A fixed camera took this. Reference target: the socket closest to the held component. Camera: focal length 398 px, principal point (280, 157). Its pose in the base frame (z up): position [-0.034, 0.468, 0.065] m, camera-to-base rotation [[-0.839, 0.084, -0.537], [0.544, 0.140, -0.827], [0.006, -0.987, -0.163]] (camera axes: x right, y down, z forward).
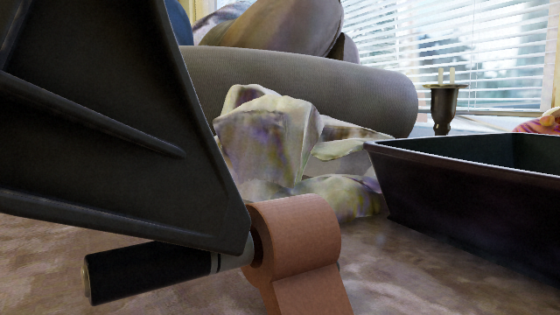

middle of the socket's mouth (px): (251, 246)
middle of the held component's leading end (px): (247, 243)
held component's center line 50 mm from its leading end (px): (85, 281)
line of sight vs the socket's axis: 63.4 degrees
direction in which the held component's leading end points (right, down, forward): [0.84, -0.09, 0.54]
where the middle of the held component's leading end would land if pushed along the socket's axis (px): (254, 241)
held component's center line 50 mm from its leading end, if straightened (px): (85, 279)
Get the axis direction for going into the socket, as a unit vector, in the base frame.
[-1.00, 0.00, 0.00]
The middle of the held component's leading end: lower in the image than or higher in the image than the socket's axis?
higher
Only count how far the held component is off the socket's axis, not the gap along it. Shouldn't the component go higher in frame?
No
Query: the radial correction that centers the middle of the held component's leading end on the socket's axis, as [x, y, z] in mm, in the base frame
[0.0, -1.5, -2.2]
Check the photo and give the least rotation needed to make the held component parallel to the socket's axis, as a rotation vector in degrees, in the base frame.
[0, -1, 0]
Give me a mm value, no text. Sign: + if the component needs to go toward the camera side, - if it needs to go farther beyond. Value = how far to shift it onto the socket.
-2.3
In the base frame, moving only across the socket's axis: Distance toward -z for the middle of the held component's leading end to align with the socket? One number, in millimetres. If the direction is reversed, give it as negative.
+2.2
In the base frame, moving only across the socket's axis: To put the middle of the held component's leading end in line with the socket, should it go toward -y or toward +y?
-y
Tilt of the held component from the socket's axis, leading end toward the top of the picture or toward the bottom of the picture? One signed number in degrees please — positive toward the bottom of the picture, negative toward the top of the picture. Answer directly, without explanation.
-0.6
